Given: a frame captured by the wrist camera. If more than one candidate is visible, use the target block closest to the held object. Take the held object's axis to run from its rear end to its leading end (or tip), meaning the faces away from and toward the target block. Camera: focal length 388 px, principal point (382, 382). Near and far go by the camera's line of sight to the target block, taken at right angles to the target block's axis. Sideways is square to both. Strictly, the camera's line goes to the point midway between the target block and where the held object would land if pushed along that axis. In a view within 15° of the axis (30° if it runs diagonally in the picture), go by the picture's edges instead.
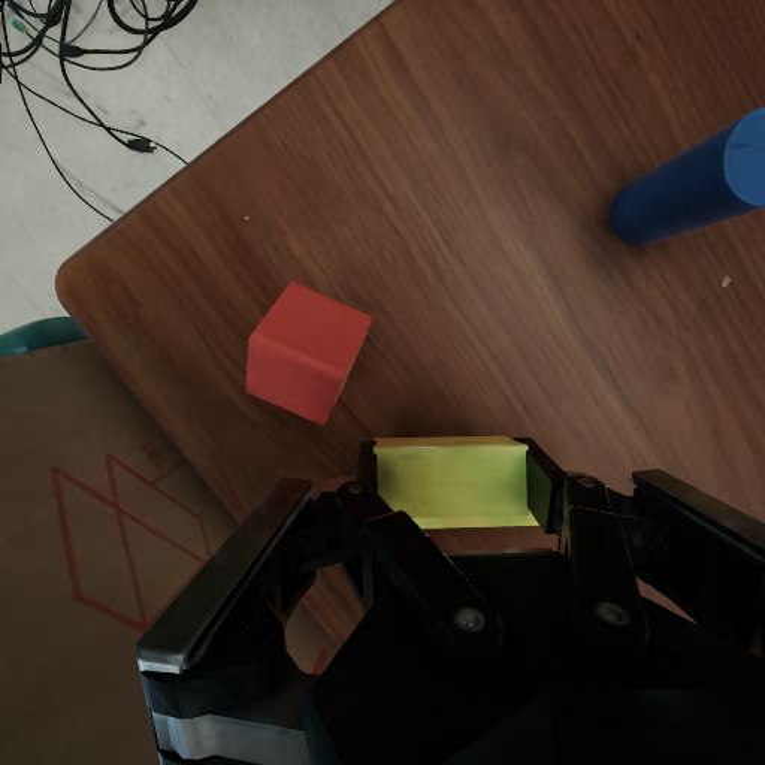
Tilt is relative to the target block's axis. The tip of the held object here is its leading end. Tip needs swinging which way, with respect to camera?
Toward the camera.
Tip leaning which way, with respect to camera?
Away from the camera.
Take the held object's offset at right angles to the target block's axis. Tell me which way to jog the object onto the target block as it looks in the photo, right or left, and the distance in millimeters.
Right, 1.3 millimeters
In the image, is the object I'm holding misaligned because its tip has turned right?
No
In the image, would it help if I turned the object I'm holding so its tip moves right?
Yes
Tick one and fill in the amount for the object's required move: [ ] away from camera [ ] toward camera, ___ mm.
Away from camera, 20.1 mm
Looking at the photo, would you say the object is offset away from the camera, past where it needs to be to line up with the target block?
No
